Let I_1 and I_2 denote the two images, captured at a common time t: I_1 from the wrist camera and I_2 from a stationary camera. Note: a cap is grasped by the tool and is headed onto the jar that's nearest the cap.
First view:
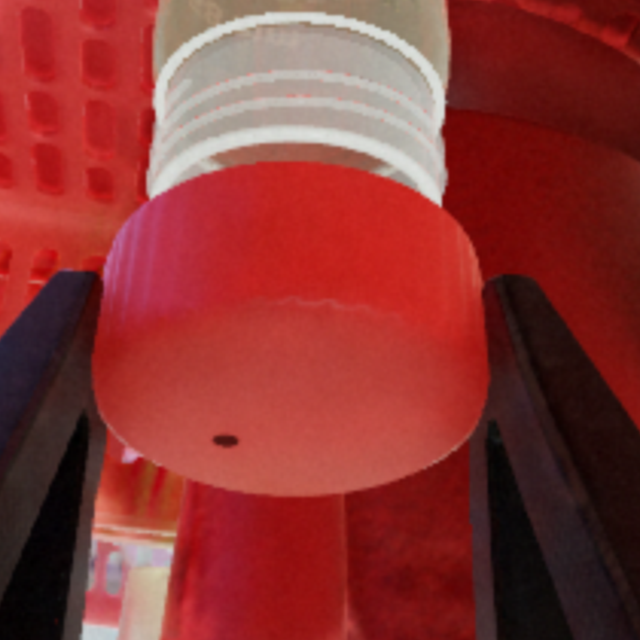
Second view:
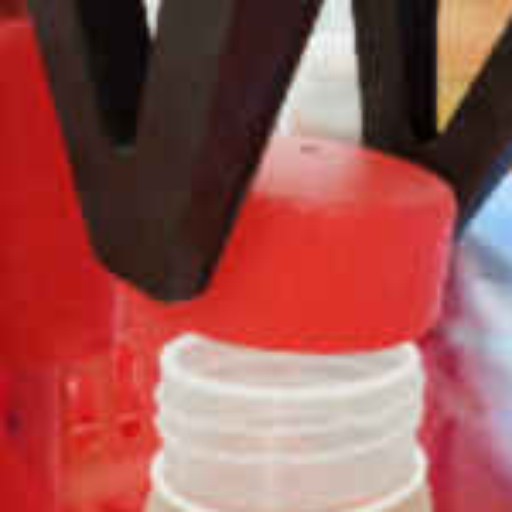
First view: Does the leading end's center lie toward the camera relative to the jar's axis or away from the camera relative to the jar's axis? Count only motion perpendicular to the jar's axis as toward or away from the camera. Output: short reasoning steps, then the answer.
The first view: leading end at (292, 292), jar at (295, 220)
The second view: leading end at (282, 284), jar at (293, 348)
Let g be the gap along the axis, d the offset away from the first view's camera, and s the offset to the right in the first view
s ≈ 0.0 mm
In the first view it looks 8.4 mm out along the axis: 0.86 g + 0.51 d = 8.4
In the second view it looks -1.5 mm across the axis (right is positive): -0.67 d - 0.74 s = -1.5
Solving: g = 8.4 mm, d = 2.2 mm
Final answer: Away
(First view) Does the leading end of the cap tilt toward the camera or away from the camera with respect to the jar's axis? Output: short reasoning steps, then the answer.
Leading end at (292, 292)
10 mm back along its center line: (290, 364)
If it were straight, that would be at (289, 372)
The difference has a component of 6.6 px toward the camera
At about 3.38 px/mm, that's 6.6 / 3.38 = 2.0 mm
Its back end leans asin(2.0 / 10) = 12° that way, so its leading end points away from the camera
Final answer: Away
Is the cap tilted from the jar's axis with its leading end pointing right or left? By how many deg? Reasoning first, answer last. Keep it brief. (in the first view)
Leading end at (292, 292)
10 mm back along its center line: (290, 364)
If it were straight, that would be at (289, 372)
The difference has a component of 0.9 px right
At about 9.27 px/mm, that's 0.9 / 9.27 = 0.1 mm
Its back end leans asin(0.1 / 10) = 1° that way, so its leading end points left
Final answer: Left, 1°
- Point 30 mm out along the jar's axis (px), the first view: (286, 466)
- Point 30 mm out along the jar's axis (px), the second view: (295, 121)
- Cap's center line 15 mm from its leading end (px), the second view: (297, 176)
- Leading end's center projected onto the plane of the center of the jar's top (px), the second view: (281, 344)
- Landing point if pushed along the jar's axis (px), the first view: (294, 230)
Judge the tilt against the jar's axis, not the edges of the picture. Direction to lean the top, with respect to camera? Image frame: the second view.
Away from the camera.
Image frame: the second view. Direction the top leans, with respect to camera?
Toward the camera.
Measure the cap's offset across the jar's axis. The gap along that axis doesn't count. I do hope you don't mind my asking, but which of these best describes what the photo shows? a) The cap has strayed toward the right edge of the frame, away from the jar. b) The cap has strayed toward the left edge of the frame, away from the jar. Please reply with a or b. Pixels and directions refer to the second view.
b
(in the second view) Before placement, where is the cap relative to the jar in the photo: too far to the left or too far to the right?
It's too far to the left.
